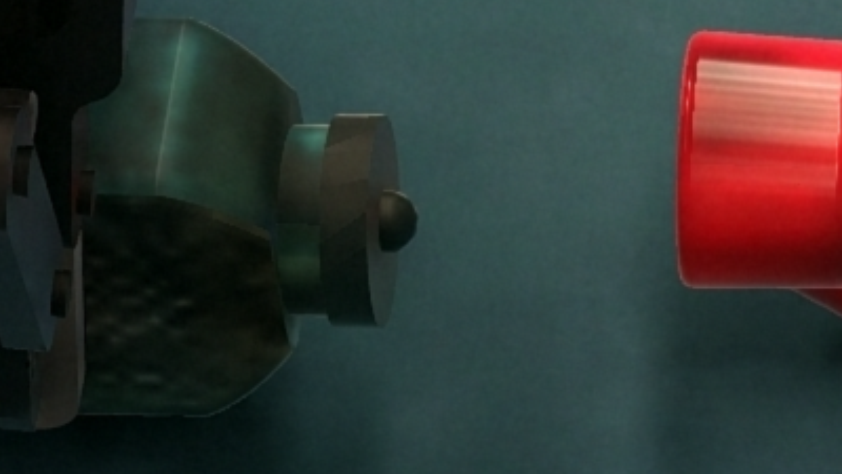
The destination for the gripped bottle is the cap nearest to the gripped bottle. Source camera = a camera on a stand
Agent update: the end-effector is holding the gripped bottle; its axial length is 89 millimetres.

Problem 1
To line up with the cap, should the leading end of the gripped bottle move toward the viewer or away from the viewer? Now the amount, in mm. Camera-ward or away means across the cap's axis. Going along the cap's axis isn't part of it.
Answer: Unclear from this view: probably between 7 mm away and 22 mm away. I'd look again from closer, or from another side.
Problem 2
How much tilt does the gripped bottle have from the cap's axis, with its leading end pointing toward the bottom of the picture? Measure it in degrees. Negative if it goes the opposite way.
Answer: -1.4
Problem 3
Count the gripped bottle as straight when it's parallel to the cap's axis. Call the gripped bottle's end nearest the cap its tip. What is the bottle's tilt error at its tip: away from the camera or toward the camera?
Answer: The tip is off by 2.6° toward the camera.
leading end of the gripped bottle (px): [418, 222]
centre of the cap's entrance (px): [685, 159]
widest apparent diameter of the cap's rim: 221 px
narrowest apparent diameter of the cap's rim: 15 px
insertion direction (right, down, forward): [1.00, 0.04, -0.06]
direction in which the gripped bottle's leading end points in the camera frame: [0.99, 0.02, -0.10]
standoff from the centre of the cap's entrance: 28 mm
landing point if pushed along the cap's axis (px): [672, 232]
